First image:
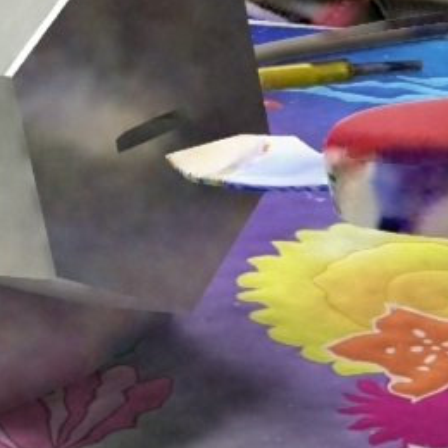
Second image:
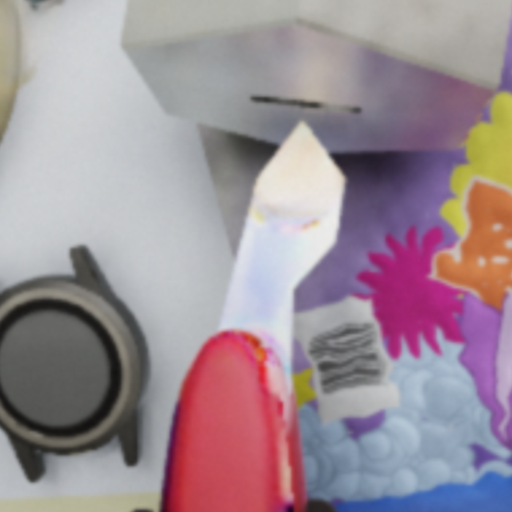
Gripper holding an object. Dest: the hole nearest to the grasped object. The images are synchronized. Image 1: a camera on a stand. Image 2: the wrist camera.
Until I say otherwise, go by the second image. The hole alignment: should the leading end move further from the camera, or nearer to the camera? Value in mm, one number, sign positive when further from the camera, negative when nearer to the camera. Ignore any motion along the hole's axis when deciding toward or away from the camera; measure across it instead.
-4.2
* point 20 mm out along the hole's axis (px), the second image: (281, 244)
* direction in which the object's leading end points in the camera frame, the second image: [0.09, -1.00, -0.01]

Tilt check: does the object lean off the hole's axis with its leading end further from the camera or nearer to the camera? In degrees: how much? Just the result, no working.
nearer, 1°

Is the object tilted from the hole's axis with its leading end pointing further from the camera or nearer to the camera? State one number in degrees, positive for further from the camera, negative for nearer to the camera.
-1
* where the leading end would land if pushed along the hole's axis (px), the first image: (160, 157)
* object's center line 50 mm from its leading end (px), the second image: (272, 463)
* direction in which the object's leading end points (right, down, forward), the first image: [-0.75, -0.01, 0.66]
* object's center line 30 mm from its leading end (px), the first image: (355, 157)
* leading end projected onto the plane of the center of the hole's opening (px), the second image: (304, 113)
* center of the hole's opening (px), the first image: (155, 127)

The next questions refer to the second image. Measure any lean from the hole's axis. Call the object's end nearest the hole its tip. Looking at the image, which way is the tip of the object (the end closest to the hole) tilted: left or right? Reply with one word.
left

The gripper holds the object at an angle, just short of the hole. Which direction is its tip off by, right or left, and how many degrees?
Left, 4 degrees
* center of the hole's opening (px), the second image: (305, 104)
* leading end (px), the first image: (166, 157)
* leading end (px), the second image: (303, 121)
